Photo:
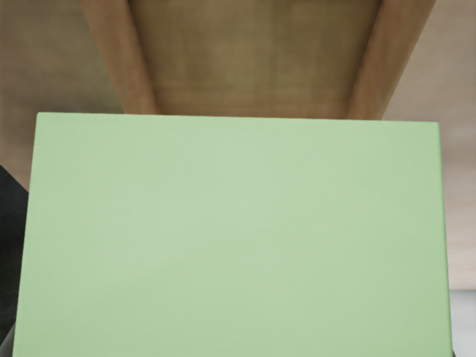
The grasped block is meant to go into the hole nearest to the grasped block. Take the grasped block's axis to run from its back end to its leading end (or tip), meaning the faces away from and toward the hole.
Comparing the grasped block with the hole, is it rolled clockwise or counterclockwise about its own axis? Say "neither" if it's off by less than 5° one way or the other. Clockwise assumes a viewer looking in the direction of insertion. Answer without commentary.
neither
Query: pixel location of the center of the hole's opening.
(253,131)
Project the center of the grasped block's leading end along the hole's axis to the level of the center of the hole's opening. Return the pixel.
(235,138)
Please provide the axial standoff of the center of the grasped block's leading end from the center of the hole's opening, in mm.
8.0 mm
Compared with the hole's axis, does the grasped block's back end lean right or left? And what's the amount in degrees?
left, 1°
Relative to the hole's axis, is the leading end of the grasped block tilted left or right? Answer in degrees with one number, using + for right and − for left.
1
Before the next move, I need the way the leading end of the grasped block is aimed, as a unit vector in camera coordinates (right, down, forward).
[0.02, -0.98, 0.21]
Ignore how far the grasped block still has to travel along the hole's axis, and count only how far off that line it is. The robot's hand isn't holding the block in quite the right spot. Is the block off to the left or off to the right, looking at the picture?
It's off to the left.
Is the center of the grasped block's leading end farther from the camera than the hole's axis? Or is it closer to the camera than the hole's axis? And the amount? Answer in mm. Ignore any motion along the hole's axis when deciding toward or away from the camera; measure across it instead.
farther, 2.3 mm
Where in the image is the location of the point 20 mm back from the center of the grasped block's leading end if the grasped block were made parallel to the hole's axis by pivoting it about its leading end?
(232,347)
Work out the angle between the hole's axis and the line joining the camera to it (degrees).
63°
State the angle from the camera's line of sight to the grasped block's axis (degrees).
79°
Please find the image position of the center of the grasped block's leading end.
(235,192)
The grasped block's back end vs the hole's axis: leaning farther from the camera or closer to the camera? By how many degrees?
farther, 10°
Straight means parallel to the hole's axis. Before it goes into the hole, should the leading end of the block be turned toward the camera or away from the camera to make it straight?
away
